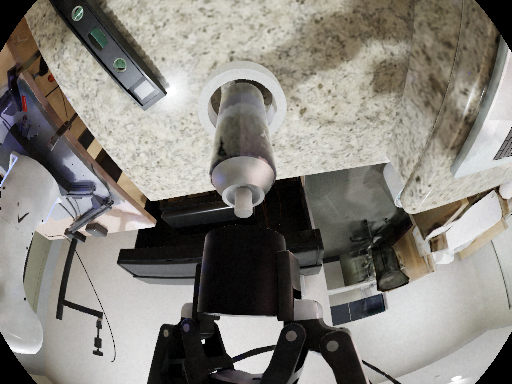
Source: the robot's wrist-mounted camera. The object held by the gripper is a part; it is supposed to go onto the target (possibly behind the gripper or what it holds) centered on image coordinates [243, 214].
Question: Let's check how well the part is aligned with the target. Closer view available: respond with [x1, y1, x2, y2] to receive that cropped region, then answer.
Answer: [170, 180, 300, 310]
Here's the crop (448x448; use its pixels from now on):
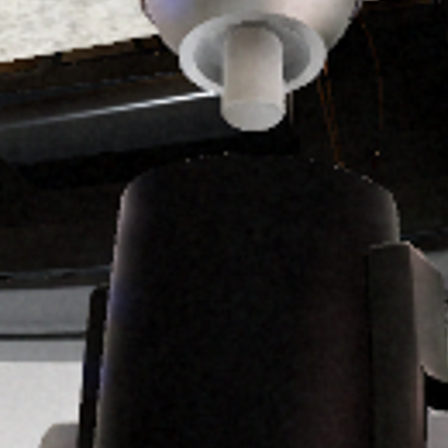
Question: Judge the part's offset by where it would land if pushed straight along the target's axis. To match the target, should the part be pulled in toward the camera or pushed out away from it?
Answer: Pulled in
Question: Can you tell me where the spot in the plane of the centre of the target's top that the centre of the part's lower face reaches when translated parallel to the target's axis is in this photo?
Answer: (256,134)
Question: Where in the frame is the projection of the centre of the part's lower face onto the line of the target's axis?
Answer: (256,202)
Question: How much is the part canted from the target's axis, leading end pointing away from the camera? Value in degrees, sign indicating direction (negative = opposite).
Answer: -1
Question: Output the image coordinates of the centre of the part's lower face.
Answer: (258,216)
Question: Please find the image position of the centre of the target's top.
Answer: (253,117)
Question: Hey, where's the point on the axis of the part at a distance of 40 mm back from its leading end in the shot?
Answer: (251,430)
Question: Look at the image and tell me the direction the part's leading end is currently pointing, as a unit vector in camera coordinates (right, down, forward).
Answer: [0.01, -0.80, 0.60]
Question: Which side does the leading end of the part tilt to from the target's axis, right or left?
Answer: right
